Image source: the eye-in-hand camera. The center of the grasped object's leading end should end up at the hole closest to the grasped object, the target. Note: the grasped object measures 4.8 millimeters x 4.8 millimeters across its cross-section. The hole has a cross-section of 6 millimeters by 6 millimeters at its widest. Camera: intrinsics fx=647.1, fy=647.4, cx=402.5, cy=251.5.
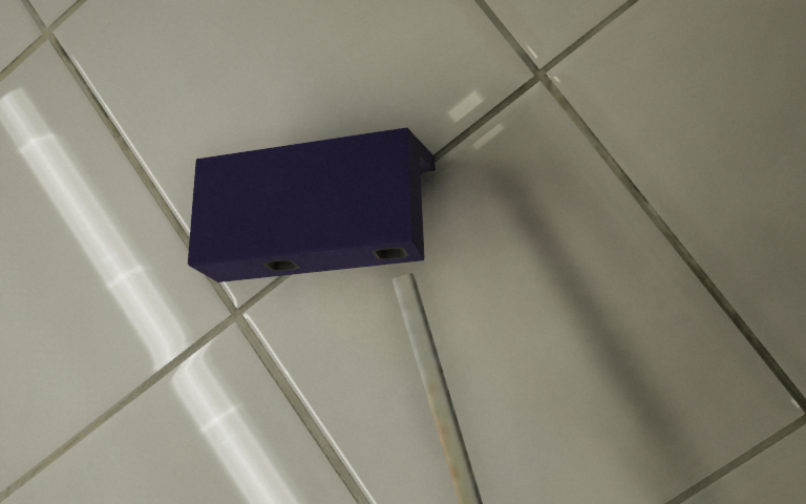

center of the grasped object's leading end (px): [403, 277]
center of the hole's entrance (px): [390, 253]
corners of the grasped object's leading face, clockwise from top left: [391, 279], [412, 272], [414, 276], [394, 282]
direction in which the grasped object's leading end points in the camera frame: [-0.28, -0.93, 0.25]
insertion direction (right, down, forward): [-0.04, -0.94, 0.34]
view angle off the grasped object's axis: 78°
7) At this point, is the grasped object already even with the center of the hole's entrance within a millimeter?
no
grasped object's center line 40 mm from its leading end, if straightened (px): [410, 468]
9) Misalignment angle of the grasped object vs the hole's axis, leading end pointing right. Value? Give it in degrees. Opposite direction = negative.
-14
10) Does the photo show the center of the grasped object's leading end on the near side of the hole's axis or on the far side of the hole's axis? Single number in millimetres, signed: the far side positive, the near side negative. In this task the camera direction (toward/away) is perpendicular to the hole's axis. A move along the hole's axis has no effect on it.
2
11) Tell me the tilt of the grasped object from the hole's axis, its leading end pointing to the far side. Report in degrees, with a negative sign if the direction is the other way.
-5
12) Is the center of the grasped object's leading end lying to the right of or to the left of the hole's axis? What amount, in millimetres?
right, 3 mm
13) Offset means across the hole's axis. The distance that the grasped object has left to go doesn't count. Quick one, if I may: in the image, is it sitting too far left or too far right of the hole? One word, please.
right
